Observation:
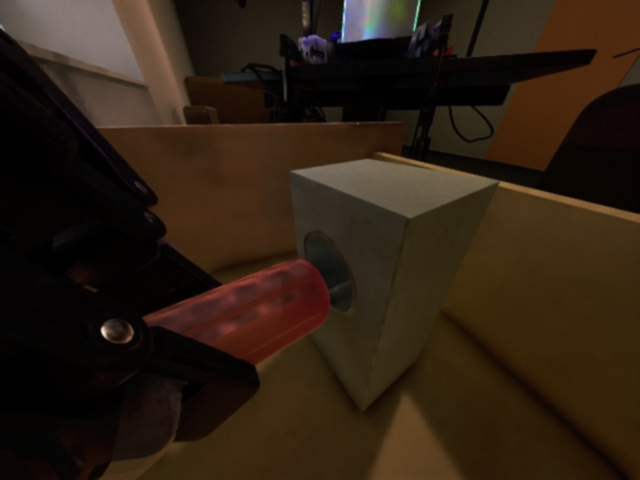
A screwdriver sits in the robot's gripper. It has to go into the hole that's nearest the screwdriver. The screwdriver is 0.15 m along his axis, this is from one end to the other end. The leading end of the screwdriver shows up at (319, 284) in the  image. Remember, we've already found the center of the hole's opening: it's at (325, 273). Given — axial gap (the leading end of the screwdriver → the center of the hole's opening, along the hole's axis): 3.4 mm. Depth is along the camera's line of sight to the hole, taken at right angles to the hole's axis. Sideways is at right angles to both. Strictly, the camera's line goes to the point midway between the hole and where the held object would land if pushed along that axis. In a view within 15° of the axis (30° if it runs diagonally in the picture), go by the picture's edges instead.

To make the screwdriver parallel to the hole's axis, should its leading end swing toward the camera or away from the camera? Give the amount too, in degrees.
away, 1°

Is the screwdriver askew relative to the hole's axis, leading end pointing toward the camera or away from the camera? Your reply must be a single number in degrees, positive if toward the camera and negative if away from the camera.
1

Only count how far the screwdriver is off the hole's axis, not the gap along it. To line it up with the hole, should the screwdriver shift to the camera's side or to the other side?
the camera's side

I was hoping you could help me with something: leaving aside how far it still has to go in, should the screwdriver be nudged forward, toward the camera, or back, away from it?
forward
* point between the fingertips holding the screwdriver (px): (226, 351)
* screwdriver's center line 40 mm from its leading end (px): (218, 333)
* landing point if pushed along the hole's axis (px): (326, 280)
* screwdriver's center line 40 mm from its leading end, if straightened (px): (218, 334)
